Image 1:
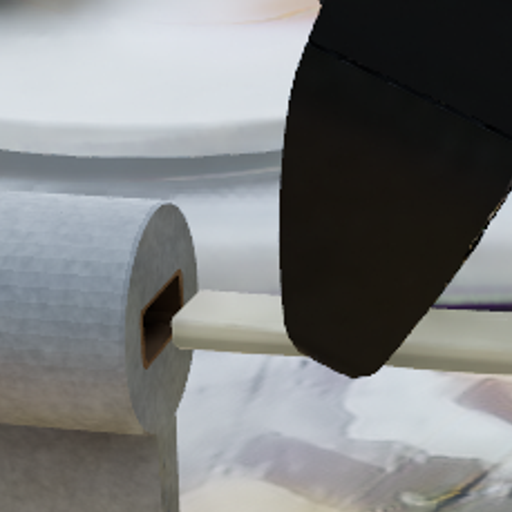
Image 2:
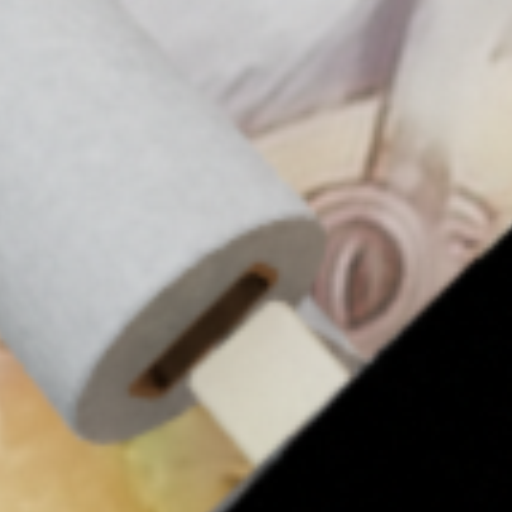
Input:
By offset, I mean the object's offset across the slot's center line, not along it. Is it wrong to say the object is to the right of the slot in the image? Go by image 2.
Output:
No
